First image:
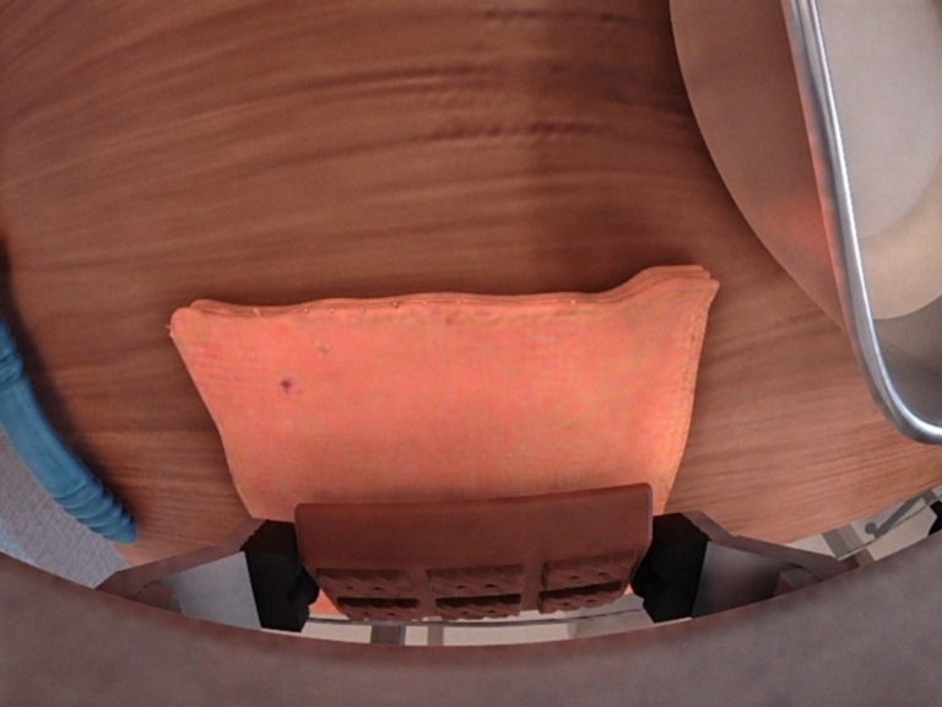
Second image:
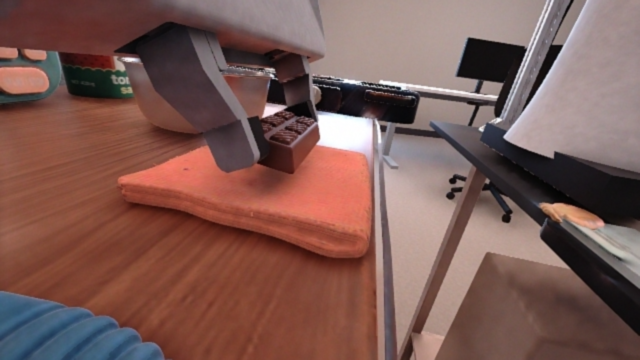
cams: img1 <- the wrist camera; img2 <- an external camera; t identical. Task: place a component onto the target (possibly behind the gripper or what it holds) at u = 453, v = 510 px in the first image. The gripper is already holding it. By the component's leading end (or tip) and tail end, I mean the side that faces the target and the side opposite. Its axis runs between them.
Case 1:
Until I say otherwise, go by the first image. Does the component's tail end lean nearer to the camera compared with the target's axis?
No

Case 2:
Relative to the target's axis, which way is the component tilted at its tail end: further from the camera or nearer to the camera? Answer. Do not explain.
Further

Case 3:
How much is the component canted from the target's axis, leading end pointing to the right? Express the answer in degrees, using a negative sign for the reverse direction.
0

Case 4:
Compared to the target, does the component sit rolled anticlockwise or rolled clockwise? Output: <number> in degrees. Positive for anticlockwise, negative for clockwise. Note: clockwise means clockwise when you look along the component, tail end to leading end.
0

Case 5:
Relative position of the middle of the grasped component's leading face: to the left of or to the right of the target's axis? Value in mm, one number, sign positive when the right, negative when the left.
4.6

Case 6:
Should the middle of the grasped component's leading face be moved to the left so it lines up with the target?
Yes
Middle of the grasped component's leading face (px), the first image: (475, 545)
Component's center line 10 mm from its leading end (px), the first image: (478, 588)
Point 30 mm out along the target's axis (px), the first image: (454, 630)
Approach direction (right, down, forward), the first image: [-0.03, -0.49, 0.87]
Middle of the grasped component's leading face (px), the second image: (280, 144)
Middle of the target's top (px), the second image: (277, 164)
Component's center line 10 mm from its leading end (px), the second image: (283, 127)
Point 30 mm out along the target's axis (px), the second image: (280, 110)
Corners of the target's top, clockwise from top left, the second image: (110, 181), (235, 130), (371, 154), (370, 237)
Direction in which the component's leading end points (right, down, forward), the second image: [-0.25, 0.87, 0.42]
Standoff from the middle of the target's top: 10.3 mm
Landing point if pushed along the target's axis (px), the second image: (279, 161)
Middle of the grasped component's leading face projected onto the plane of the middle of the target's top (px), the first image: (474, 508)
